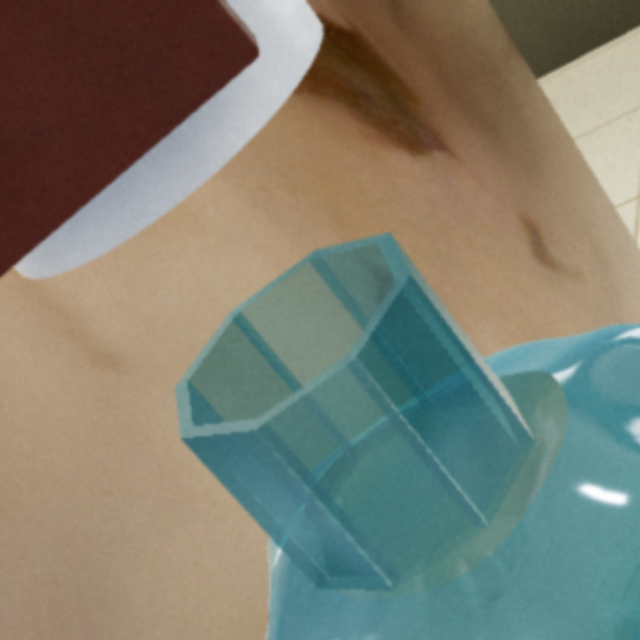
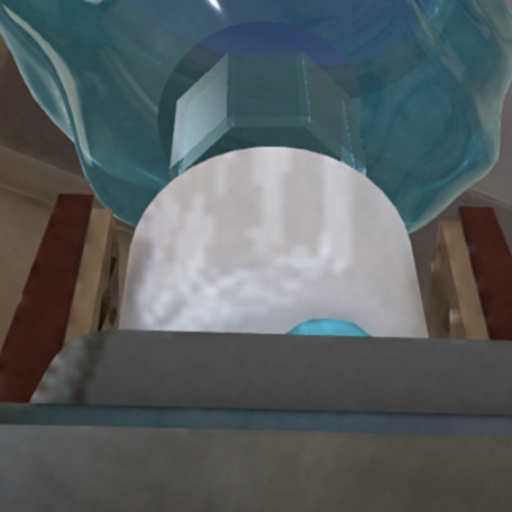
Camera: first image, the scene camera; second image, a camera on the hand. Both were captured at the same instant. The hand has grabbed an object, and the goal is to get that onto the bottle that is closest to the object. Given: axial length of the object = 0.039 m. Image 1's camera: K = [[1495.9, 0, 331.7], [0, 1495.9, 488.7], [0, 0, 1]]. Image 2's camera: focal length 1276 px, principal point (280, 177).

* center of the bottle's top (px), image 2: (268, 204)
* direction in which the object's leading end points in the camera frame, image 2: [-0.02, -0.47, 0.88]
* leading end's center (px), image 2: (270, 273)
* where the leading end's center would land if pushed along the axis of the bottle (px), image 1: (306, 319)
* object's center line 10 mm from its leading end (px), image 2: (272, 326)
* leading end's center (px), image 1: (164, 143)
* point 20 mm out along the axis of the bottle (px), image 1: (139, 154)
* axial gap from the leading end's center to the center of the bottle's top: 19.4 mm
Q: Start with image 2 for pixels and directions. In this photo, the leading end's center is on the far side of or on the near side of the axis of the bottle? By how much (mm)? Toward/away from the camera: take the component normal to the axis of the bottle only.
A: near side, 2.1 mm
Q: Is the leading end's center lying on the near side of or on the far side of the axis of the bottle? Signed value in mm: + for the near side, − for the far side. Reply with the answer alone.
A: 2.1
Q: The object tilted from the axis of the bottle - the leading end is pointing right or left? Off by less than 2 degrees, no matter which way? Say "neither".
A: neither
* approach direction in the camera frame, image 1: [0.57, 0.66, 0.48]
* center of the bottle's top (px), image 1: (286, 333)
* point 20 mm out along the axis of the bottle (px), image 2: (271, 292)
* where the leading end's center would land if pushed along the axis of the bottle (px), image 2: (267, 188)
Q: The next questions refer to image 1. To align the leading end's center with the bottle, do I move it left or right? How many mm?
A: left, 2.1 mm
